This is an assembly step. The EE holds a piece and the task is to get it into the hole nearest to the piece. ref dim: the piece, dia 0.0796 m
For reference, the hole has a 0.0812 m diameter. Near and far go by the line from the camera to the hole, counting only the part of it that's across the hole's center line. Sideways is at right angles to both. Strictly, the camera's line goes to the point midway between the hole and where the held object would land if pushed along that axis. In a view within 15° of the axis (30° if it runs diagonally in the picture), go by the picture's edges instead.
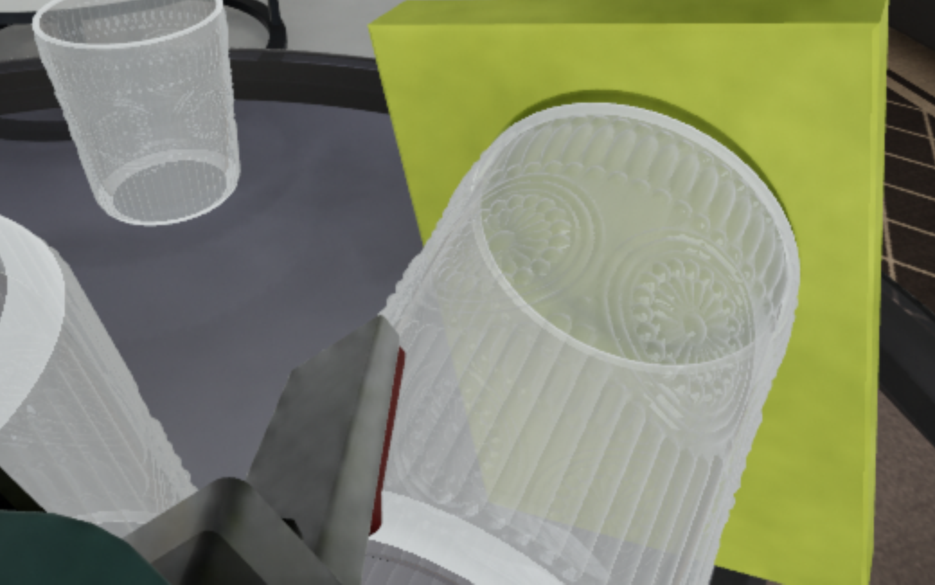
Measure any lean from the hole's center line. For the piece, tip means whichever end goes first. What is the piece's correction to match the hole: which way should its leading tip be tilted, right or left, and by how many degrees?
Right, 4 degrees
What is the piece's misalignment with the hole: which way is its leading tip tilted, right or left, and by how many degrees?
Left, 4 degrees
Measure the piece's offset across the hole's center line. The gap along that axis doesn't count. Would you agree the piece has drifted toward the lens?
Yes
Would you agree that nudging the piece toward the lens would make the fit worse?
Yes
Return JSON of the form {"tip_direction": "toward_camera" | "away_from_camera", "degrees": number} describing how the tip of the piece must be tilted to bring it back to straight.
{"tip_direction": "away_from_camera", "degrees": 3}
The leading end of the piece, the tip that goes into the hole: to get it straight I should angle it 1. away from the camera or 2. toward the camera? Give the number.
1
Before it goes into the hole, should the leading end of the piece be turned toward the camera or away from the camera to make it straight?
away
